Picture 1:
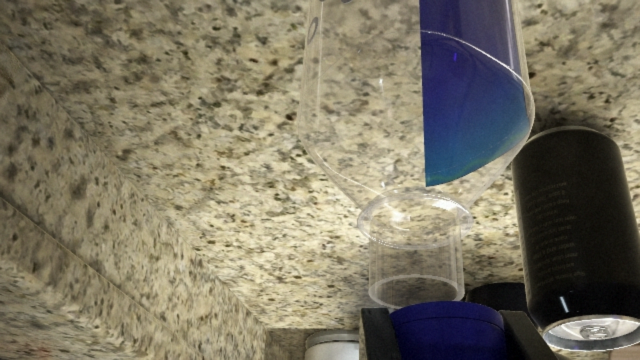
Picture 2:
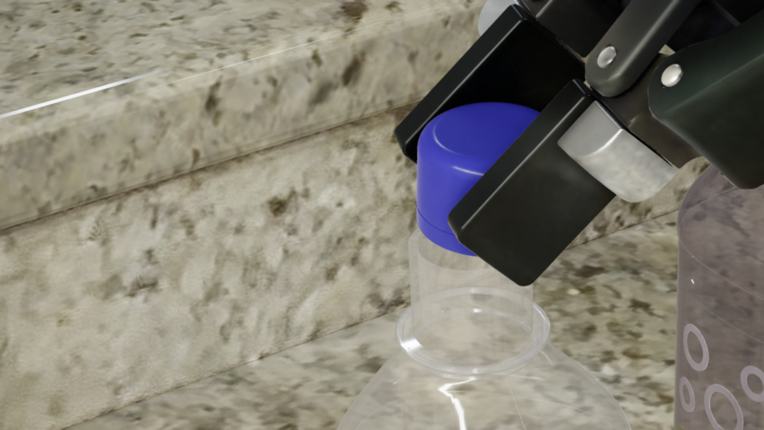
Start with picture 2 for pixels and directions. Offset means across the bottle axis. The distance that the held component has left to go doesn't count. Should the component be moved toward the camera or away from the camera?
away from the camera
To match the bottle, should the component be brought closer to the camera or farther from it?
Farther
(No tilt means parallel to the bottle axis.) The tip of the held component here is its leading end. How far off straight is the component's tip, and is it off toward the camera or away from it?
2°, away from the camera
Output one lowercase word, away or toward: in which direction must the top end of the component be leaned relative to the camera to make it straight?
away
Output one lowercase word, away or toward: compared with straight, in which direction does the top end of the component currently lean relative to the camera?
toward
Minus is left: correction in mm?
-4.5 mm
